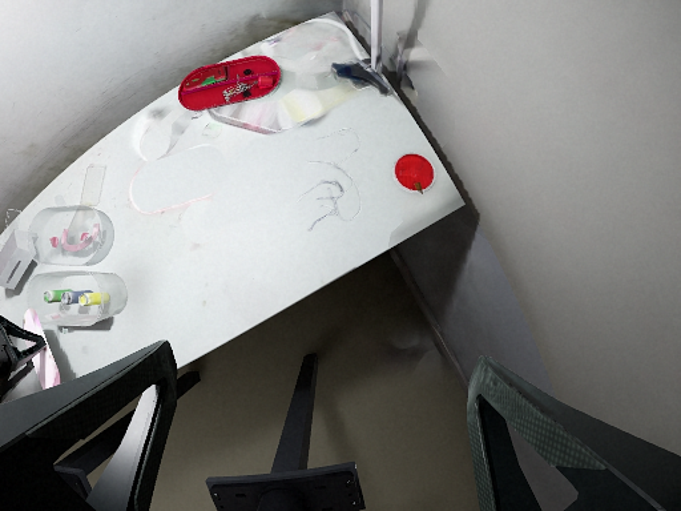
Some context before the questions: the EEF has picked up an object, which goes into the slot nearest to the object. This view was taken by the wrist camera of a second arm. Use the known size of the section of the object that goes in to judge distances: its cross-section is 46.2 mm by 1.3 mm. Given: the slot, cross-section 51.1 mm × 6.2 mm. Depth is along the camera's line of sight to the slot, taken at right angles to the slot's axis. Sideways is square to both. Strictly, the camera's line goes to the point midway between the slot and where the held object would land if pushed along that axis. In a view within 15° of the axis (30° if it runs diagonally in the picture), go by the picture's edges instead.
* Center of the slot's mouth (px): (13, 272)
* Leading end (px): (25, 312)
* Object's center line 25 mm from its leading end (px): (30, 326)
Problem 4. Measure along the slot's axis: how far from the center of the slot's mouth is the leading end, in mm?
Unclear at this size: roughly 83 to 144 mm. A closer look would settle it.
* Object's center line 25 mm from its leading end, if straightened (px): (30, 326)
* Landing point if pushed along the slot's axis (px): (13, 265)
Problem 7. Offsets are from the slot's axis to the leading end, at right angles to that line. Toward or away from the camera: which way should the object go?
Away from the camera
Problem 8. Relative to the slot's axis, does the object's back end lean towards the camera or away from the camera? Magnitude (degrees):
1° towards
